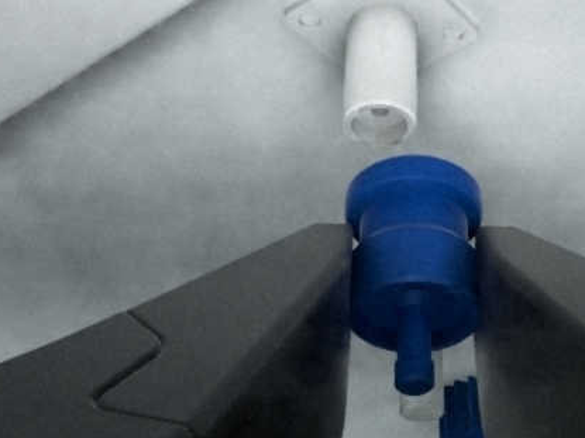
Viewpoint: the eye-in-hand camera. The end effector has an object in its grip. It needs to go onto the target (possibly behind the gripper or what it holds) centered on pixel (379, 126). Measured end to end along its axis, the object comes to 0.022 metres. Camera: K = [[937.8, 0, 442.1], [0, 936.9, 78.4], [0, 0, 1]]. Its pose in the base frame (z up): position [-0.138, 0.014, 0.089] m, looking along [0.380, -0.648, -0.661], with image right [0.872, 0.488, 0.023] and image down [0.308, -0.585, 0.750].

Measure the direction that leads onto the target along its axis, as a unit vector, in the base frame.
[0.00, 0.00, -1.00]

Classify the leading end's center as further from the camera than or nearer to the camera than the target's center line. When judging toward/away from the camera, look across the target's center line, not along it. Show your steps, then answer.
Leading end at (413, 197), target at (379, 126)
Gap along the axis ≈ 7.7 mm
Pushed straight on, it lands at (413, 140)
Its miss has a component of 13.3 px further from the camera
Scale that way ≈ 5.52 px/mm
Offset = 13.3 / 5.52 = 2.4 mm
=> Further

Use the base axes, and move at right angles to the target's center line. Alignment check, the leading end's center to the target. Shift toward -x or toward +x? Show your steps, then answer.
Move to the right ≈ -3.8 mm, along [0.89, 0.45, 0.00]
Move further from the camera ≈ -2.4 mm, along [0.45, -0.89, 0.00]
x: -3.8 × 0.89 + -2.4 × 0.45 = -4.5 mm
=> -x

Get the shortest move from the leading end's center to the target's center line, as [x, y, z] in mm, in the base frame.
[-4.5, 0.4, 0.0]

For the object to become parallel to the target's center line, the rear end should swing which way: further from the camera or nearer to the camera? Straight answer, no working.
Further

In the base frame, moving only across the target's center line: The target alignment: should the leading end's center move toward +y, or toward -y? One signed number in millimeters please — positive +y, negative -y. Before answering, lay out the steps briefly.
Move to the right ≈ -3.8 mm, along [0.89, 0.45, 0.00]
Move further from the camera ≈ -2.4 mm, along [0.45, -0.89, 0.00]
y: -3.8 × 0.45 + -2.4 × -0.89 = 0.4 mm
=> 0.4
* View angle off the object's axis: 51°
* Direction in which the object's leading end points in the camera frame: [-0.02, -0.69, 0.72]
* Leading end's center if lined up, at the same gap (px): (377, 184)
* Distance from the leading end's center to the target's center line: 4.5 mm
